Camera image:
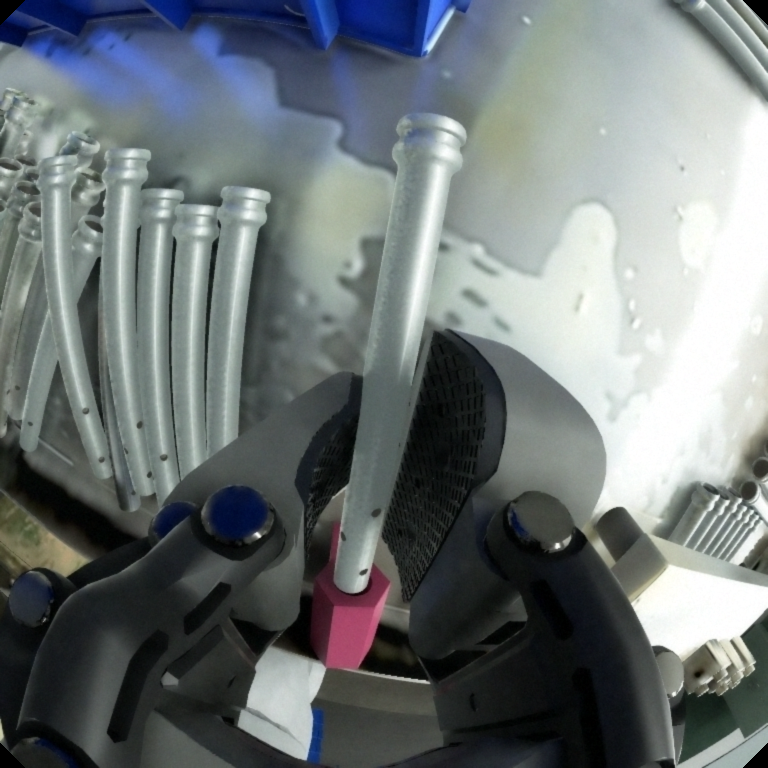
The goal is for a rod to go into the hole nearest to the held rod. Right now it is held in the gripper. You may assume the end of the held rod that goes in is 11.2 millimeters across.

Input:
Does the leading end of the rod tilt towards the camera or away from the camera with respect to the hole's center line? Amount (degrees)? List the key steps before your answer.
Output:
If it were straight, the rod would be seen about 39° from end-on
It's seen about 39° from end-on
Its tail end leans 39 - 39 = 0°
Answer: 0°
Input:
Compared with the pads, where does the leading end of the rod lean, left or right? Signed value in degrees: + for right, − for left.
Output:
-1
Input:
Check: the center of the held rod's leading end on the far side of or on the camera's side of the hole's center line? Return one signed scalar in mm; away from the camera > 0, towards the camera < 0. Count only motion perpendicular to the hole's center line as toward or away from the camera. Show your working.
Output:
Leading end at (350, 580), hole at (353, 580)
Gap along the axis ≈ 2.3 mm
Pushed straight in, it lands at (349, 585)
Its miss has a component of 4.7 px towards the camera
Scale that way ≈ 2.25 px/mm
Offset = 4.7 / 2.25 = 2.1 mm
Answer: -2.1
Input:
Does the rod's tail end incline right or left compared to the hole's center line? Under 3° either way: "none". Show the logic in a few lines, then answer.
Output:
Leading end at (350, 580)
50 mm back along its center line: (373, 454)
If it were straight, that would be at (373, 454)
The difference has a component of 0.2 px right
At about 4.04 px/mm, that's 0.2 / 4.04 = 0.0 mm
Its tail end leans asin(0.0 / 50) = 0° that way
Answer: none
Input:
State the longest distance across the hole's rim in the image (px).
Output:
39 px
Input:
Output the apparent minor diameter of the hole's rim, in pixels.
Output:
29 px
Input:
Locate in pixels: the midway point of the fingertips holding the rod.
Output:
(383, 391)
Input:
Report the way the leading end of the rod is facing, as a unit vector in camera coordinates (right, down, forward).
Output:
[-0.17, 0.93, 0.34]
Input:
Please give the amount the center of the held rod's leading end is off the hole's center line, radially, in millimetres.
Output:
2.3 mm
